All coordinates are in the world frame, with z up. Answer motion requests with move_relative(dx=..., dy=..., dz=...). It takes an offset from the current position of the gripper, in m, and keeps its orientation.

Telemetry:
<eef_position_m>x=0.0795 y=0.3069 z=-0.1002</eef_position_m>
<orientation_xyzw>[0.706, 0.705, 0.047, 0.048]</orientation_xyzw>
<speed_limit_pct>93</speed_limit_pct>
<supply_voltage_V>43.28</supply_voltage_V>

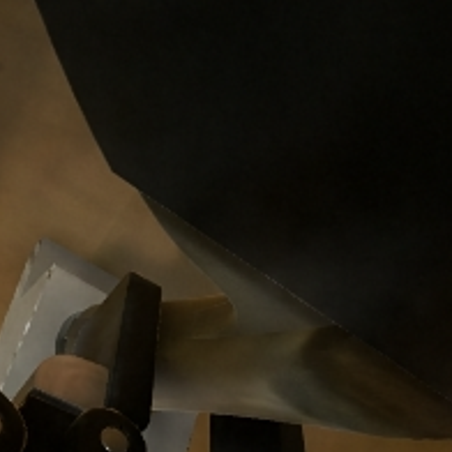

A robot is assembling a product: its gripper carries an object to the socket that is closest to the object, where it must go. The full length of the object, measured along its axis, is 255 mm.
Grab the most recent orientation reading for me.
[0.706, 0.705, 0.047, 0.048]
